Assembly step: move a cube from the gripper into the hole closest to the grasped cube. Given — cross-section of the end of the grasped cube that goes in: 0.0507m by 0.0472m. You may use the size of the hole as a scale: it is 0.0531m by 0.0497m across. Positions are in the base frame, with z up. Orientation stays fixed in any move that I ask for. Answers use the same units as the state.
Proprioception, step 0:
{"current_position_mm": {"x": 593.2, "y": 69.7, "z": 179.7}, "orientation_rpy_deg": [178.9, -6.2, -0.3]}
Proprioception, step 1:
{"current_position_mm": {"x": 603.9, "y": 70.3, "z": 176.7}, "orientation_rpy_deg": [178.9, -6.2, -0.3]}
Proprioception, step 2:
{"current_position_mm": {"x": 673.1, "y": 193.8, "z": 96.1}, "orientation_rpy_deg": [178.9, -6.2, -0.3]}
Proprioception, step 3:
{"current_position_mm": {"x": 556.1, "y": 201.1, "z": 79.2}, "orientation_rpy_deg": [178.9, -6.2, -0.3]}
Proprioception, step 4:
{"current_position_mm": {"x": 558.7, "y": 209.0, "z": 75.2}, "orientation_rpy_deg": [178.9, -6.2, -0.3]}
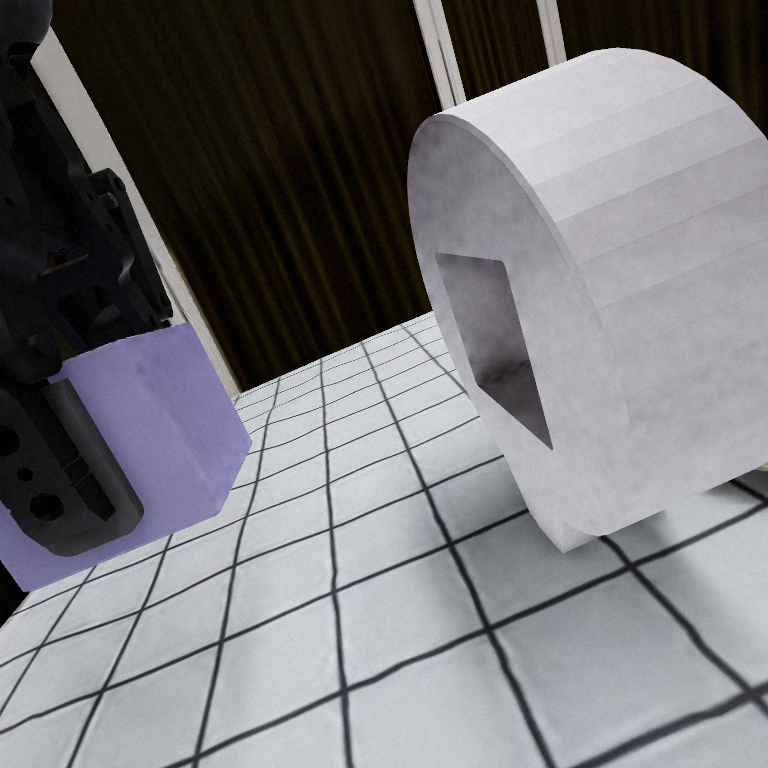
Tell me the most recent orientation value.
[178.9, -6.2, -0.3]

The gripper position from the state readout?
{"x": 558.7, "y": 209.0, "z": 75.2}

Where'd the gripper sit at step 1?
{"x": 603.9, "y": 70.3, "z": 176.7}
